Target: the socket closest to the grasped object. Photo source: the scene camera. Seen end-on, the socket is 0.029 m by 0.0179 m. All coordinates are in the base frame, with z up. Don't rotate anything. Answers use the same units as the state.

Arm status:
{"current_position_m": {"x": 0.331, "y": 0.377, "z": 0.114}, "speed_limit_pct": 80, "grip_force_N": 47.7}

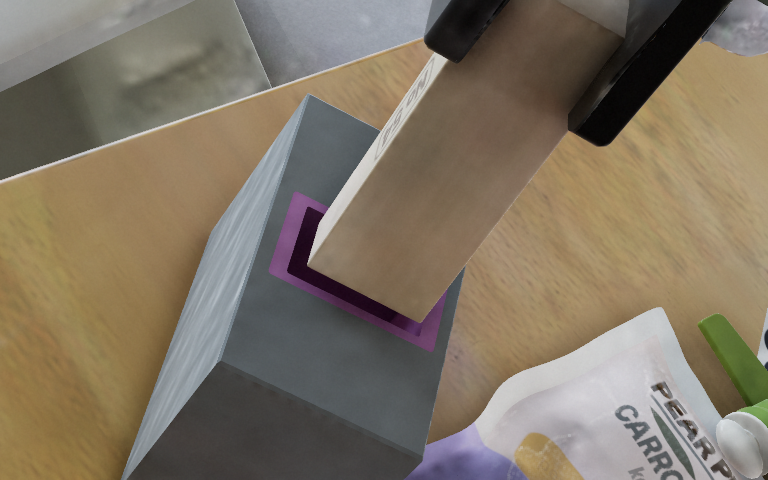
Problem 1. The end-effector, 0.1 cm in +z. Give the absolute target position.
{"x": 0.331, "y": 0.377, "z": 0.115}
